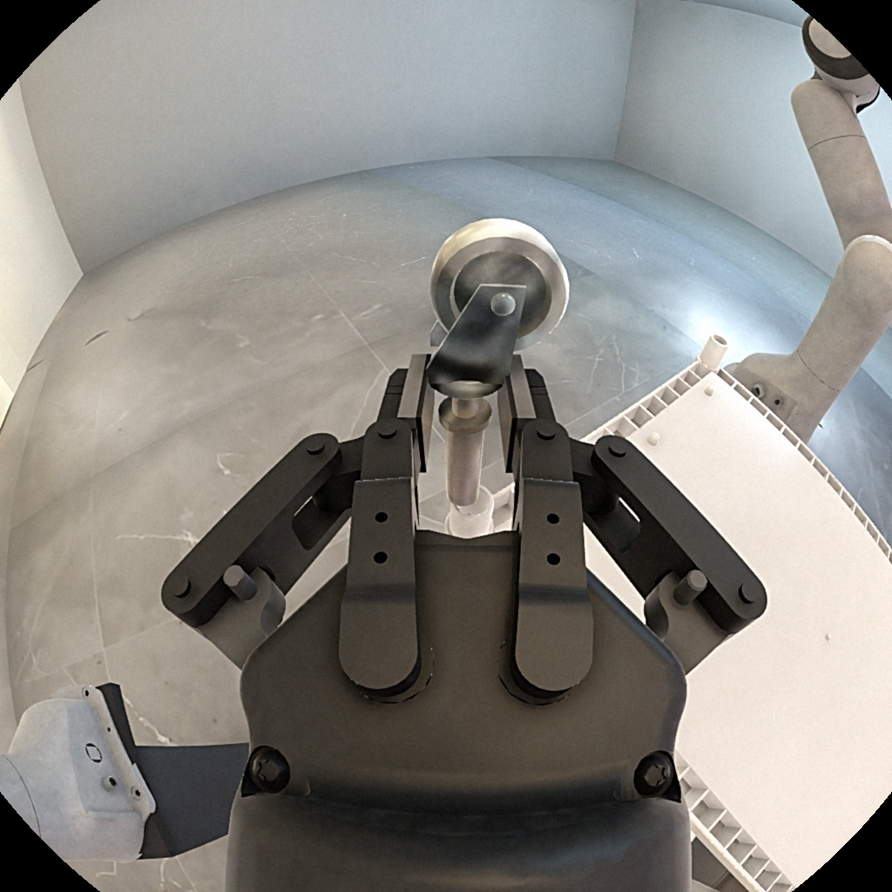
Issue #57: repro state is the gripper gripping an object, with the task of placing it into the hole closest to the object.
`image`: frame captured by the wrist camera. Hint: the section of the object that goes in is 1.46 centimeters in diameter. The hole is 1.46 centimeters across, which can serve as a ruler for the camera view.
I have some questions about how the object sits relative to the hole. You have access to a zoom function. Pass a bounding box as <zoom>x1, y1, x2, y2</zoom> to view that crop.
<zoom>390, 420, 530, 560</zoom>
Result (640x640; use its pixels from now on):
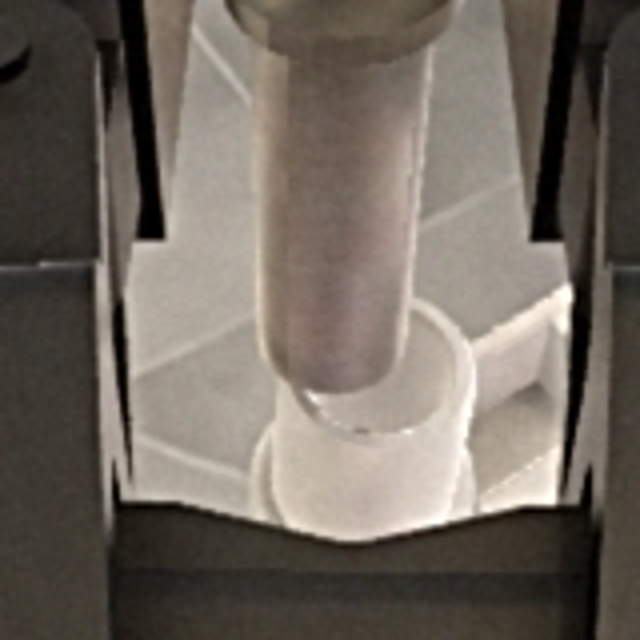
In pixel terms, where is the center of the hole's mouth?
(379, 366)
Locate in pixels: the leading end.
(331, 348)
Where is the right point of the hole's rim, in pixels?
(454, 375)
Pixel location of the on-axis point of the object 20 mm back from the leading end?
(339, 223)
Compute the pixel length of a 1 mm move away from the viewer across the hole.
8.4
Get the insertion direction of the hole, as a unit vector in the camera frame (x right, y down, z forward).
[-0.01, 0.62, 0.79]
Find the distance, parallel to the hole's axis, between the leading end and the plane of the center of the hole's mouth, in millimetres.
4 mm
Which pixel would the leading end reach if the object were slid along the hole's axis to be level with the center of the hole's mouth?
(330, 367)
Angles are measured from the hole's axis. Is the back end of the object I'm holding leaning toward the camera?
No.
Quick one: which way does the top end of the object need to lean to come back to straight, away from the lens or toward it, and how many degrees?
Toward the lens, 4.0°
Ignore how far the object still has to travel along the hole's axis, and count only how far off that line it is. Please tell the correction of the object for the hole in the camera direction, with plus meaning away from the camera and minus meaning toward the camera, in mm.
+1 mm
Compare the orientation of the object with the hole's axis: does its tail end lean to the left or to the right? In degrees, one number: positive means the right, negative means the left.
-1.2
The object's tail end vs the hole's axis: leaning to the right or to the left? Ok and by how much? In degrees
1.2° left
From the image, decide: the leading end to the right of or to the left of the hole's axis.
left
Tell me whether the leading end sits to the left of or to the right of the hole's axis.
left
